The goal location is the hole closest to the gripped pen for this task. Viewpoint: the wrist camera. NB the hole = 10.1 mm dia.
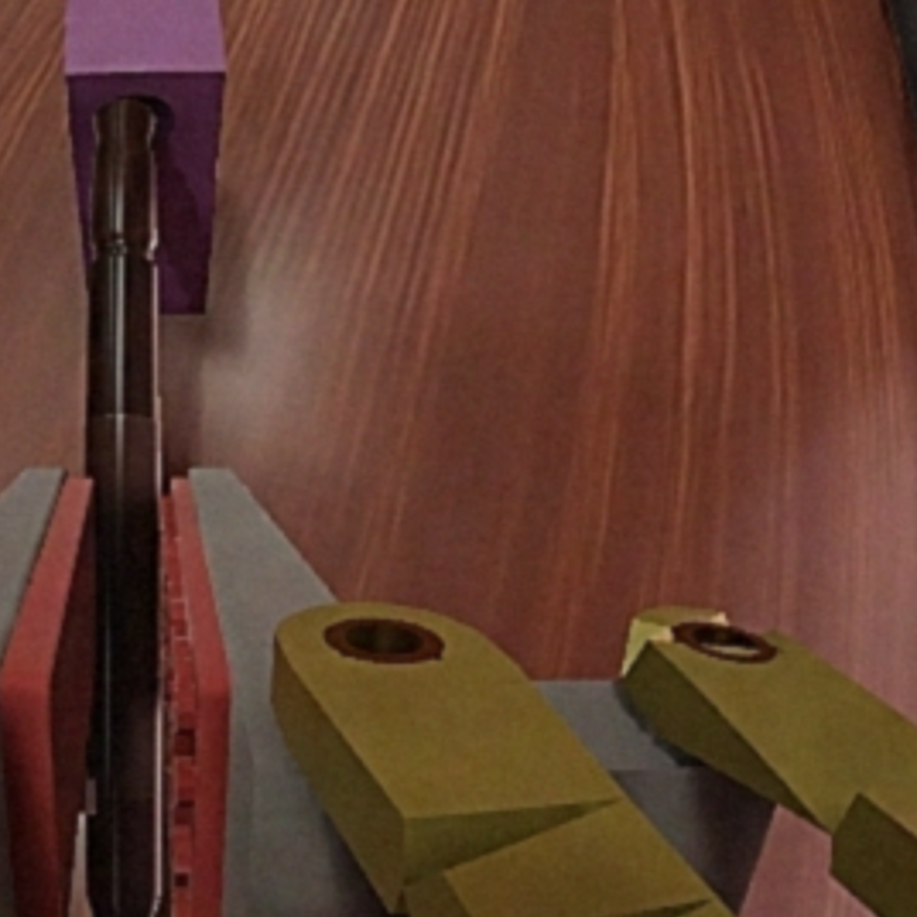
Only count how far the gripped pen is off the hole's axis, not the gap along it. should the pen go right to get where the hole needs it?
yes
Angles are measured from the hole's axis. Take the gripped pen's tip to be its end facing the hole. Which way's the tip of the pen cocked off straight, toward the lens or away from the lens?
Toward
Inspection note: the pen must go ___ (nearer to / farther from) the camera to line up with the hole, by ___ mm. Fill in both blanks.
Farther from, 3.1 mm
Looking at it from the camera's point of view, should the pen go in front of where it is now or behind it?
behind
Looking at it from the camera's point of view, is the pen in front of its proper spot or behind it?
front
